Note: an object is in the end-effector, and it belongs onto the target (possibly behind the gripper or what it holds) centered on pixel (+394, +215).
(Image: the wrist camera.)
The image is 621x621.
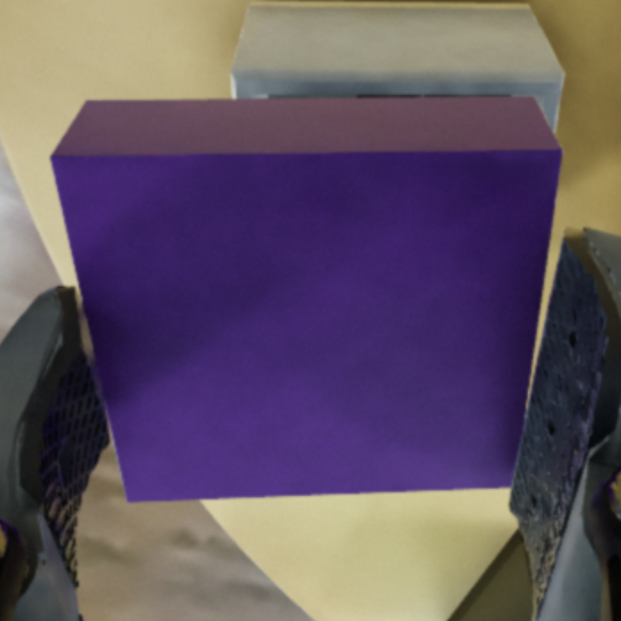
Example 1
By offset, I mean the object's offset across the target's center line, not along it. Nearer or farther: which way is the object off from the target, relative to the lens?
Nearer
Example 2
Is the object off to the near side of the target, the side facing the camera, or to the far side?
near
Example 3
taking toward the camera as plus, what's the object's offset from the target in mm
+1.7 mm
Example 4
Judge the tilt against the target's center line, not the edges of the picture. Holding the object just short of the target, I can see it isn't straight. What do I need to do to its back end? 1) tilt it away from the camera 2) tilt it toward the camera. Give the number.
1
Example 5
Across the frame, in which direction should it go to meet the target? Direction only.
right
